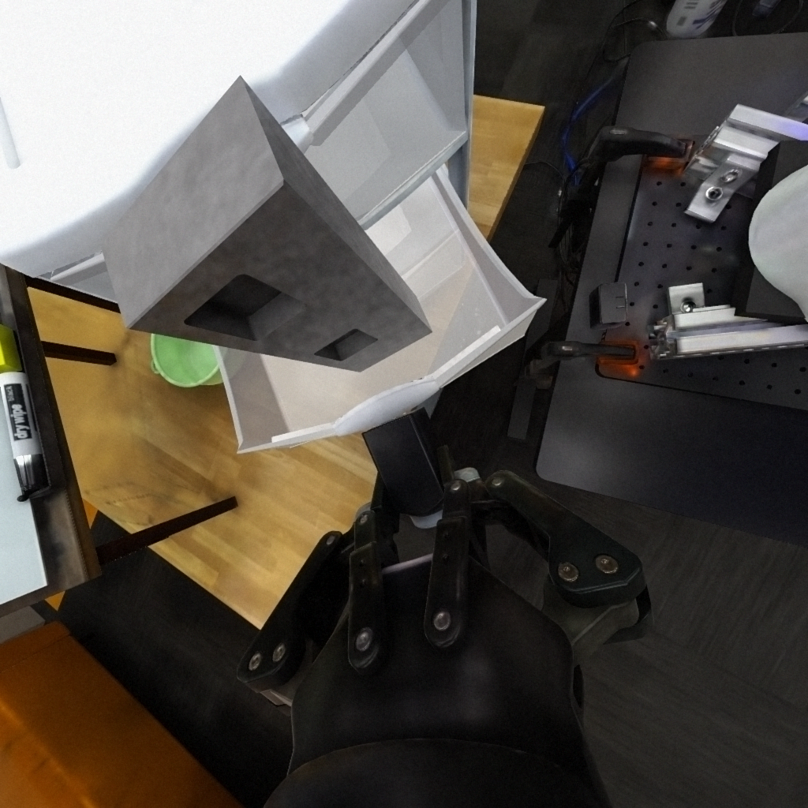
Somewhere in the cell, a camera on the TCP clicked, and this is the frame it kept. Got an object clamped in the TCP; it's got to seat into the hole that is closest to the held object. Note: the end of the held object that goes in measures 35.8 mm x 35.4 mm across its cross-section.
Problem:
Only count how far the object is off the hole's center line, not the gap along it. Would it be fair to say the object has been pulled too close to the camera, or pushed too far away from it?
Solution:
pulled
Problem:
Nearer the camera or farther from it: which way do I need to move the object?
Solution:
Farther from it.
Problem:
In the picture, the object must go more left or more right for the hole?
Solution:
More left
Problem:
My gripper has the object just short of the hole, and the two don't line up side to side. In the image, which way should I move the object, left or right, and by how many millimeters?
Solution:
Left, 10 mm
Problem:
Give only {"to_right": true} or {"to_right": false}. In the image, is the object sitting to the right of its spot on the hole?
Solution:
{"to_right": true}
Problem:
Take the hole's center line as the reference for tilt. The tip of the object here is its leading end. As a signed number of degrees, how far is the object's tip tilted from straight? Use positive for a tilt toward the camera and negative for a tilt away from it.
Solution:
+6°
